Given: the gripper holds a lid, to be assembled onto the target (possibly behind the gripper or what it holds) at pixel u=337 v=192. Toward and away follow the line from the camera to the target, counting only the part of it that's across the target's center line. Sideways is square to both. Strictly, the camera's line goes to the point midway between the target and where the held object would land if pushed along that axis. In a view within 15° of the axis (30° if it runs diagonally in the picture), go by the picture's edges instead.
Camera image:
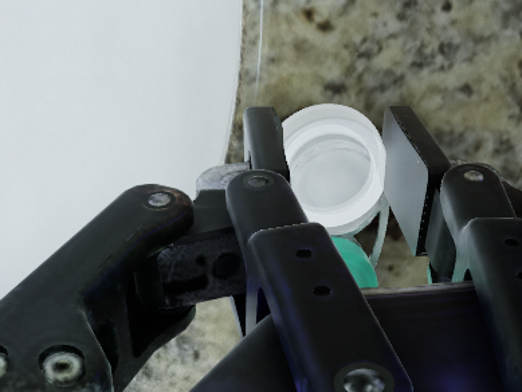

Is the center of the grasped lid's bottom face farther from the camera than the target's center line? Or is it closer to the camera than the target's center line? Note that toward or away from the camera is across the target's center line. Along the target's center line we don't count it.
Closer
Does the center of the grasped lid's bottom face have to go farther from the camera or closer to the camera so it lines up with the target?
Farther
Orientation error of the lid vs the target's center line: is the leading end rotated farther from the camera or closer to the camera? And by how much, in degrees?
0 degrees
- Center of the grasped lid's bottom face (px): x=324, y=161
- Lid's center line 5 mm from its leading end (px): x=328, y=169
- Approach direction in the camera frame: [0.00, -0.31, 0.95]
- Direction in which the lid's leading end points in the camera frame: [0.00, -0.32, 0.95]
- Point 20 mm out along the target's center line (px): x=351, y=226
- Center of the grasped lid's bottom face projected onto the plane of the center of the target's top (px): x=320, y=152
